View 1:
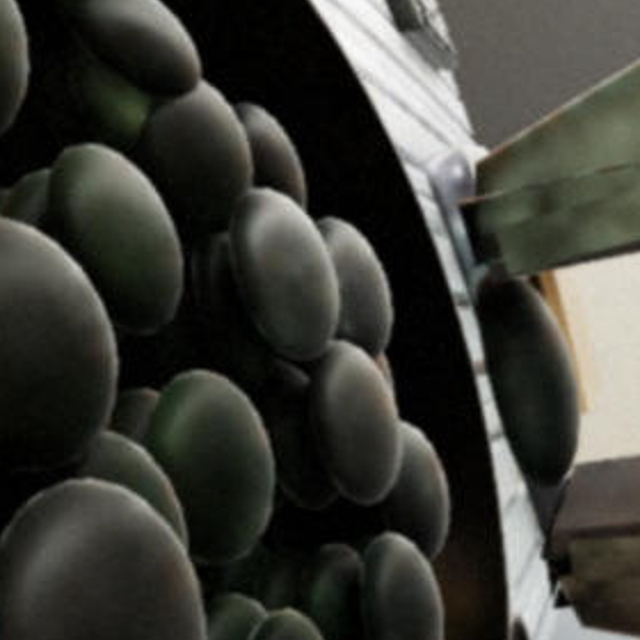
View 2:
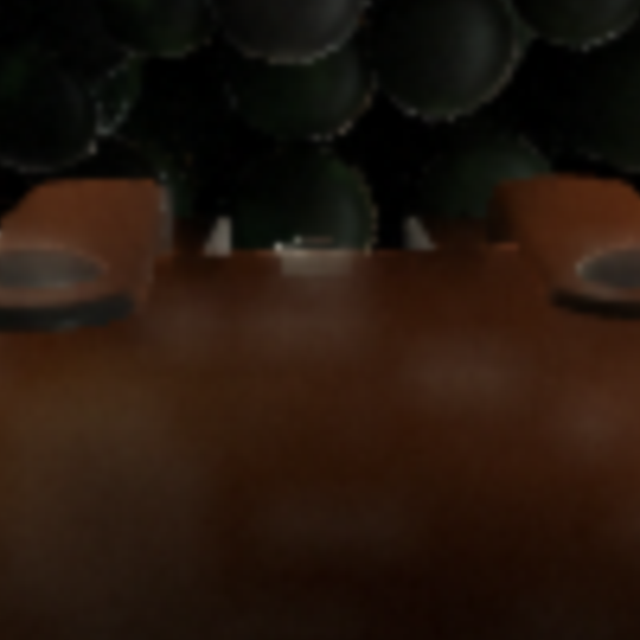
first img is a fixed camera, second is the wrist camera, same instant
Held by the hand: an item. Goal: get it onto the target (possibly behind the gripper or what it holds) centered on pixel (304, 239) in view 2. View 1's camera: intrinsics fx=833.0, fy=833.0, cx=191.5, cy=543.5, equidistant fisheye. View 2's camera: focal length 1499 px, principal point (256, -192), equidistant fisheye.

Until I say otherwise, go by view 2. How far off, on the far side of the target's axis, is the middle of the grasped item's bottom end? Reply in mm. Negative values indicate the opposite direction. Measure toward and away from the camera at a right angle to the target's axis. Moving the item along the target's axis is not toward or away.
1.7
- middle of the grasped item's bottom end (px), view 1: (505, 382)
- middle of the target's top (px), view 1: (251, 449)
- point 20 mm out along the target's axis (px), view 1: (432, 406)
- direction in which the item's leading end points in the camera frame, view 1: [-0.83, 0.17, 0.54]
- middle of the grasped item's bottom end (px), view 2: (315, 319)
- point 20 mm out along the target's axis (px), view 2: (310, 286)
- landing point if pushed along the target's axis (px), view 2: (307, 250)
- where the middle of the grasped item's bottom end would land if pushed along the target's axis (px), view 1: (256, 441)
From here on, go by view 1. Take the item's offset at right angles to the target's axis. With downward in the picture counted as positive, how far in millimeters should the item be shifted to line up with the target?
+0.7 mm
